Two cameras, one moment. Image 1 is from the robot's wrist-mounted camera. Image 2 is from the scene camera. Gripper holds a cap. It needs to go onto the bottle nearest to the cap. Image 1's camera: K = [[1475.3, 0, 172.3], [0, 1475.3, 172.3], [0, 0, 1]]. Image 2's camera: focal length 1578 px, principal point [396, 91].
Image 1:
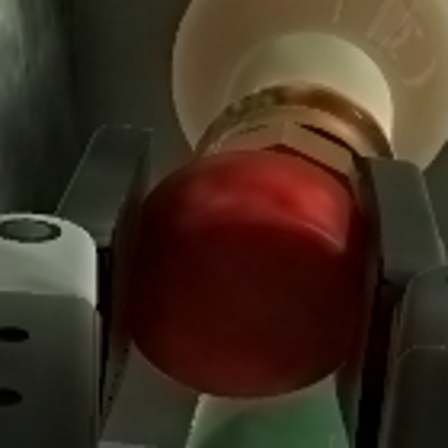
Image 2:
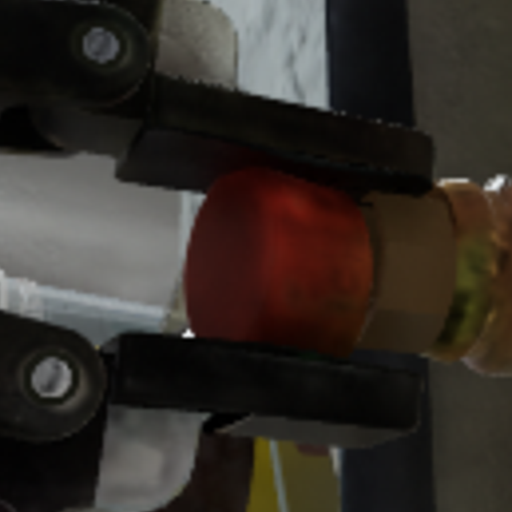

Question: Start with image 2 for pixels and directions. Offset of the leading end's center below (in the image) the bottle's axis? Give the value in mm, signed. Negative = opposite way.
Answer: 2.6
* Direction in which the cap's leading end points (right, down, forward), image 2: [0.81, 0.23, 0.54]
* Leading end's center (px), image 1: [247, 243]
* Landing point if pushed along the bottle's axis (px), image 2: [354, 287]
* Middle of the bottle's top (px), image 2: [355, 267]
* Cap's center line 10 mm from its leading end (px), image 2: [250, 270]
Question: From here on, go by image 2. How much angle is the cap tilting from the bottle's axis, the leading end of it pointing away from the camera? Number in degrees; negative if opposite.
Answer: 13
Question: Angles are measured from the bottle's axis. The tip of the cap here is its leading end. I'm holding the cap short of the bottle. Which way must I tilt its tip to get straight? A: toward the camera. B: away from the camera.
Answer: A
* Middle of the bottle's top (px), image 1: [274, 234]
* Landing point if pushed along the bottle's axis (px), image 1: [251, 228]
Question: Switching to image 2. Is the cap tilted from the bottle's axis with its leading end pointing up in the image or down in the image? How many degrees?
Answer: 5° down
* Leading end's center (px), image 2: [317, 283]
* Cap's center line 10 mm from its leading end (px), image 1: [239, 296]
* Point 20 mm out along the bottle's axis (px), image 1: [259, 301]
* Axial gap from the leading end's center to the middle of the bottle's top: 4.9 mm
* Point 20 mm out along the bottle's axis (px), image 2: [204, 251]
